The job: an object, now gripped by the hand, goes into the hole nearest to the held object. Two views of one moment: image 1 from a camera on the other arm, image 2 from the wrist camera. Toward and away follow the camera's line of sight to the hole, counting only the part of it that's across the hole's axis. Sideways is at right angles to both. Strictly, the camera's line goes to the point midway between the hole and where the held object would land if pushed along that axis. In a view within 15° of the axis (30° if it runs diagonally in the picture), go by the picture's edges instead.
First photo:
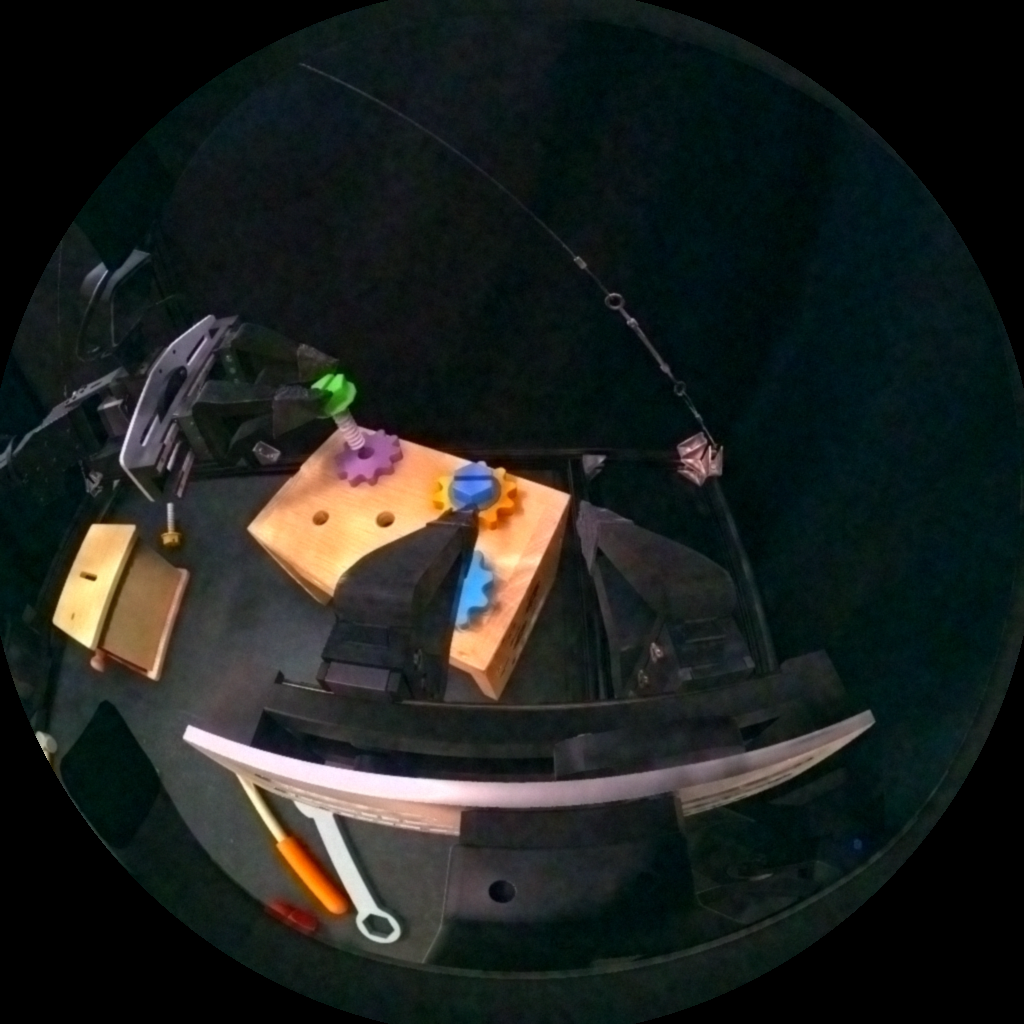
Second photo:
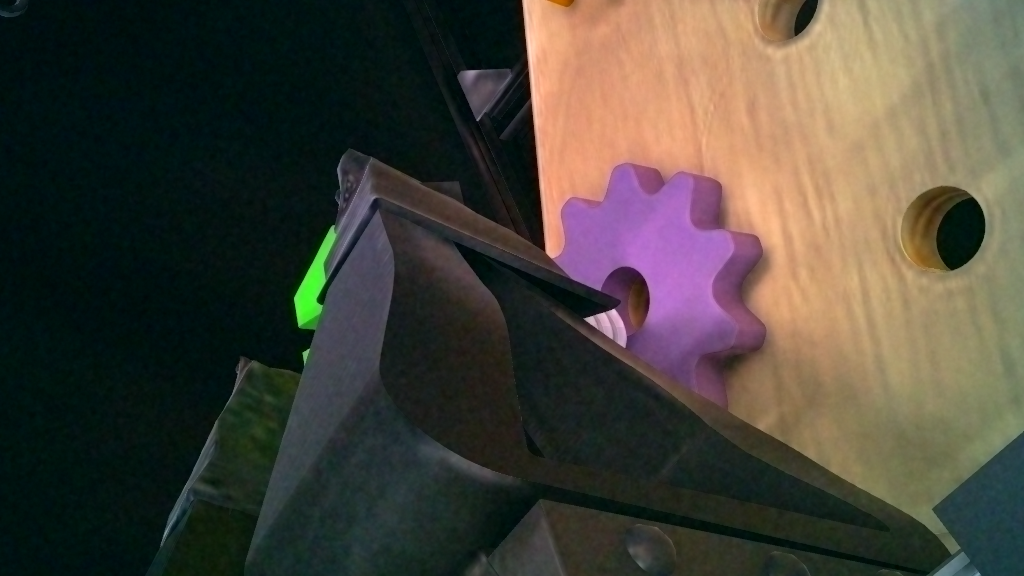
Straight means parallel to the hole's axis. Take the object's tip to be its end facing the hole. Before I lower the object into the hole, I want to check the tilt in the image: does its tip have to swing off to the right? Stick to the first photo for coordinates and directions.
No
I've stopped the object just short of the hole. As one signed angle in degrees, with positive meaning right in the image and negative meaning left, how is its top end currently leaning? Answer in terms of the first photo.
-6°
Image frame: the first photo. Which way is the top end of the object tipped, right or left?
It's tipped left.
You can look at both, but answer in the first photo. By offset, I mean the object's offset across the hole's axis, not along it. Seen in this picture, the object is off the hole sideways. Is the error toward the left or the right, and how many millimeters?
Toward the left, 3.8 mm
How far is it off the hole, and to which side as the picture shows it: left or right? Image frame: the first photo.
3.8 mm to the left
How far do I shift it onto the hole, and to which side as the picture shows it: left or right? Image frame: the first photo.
3.8 mm to the right
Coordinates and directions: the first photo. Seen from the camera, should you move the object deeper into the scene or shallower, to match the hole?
Shallower
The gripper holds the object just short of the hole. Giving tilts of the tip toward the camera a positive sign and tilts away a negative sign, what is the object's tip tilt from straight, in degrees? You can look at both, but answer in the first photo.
-3°
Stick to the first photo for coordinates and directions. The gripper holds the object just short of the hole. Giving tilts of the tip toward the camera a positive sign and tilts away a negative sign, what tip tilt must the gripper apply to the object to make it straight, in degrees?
+3°
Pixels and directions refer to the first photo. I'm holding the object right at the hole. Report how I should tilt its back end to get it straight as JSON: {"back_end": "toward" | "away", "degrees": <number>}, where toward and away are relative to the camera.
{"back_end": "away", "degrees": 3}
